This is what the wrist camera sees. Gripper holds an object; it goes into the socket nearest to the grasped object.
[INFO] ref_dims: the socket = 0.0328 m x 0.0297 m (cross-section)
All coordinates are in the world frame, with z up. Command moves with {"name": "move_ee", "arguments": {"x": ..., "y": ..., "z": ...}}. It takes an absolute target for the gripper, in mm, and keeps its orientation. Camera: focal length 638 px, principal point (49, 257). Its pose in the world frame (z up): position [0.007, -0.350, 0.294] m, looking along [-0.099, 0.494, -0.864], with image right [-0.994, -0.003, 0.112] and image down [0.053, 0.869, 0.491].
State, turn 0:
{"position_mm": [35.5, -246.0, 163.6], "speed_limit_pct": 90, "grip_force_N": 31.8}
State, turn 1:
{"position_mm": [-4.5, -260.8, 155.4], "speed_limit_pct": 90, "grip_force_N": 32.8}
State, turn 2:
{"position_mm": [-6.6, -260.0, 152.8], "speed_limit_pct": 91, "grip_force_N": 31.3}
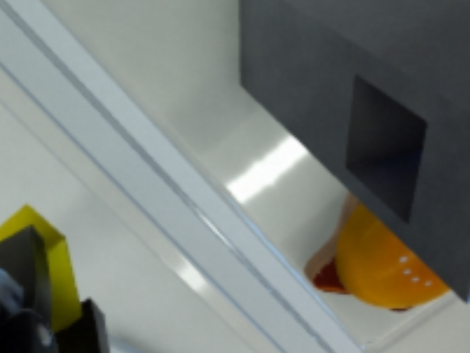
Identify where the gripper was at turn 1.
[-4.5, -260.8, 155.4]
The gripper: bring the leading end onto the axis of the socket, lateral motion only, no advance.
{"name": "move_ee", "arguments": {"x": -4.7, "y": -269.5, "z": 150.4}}
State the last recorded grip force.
31.3 N
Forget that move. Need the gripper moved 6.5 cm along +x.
{"name": "move_ee", "arguments": {"x": 58.4, "y": -260.0, "z": 152.8}}
